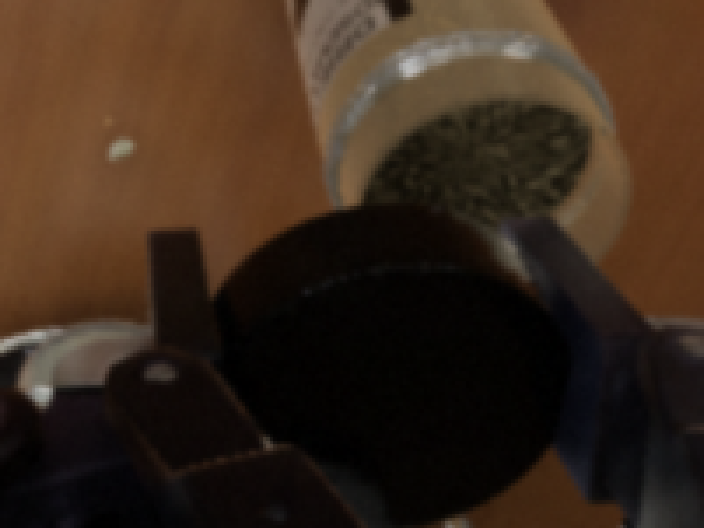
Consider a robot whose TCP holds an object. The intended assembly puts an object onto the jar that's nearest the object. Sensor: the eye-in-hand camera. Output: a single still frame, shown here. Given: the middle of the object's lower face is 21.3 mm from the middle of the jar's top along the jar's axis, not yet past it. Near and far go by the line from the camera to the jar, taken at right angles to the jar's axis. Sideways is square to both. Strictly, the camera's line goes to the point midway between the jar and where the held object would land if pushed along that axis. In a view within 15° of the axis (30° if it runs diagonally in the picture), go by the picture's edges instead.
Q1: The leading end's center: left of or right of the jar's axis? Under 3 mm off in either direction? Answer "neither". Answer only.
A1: left

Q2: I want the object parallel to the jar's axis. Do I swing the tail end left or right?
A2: left

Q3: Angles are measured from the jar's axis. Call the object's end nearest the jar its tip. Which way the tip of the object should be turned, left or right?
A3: It should be turned to the right.
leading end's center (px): (369, 342)
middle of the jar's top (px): (489, 211)
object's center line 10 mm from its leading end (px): (387, 398)
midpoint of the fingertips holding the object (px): (345, 284)
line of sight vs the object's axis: 44°
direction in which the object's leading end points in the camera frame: [-0.05, -0.51, 0.86]
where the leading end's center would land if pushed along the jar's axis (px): (345, 239)
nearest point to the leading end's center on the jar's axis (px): (531, 313)
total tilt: 4°
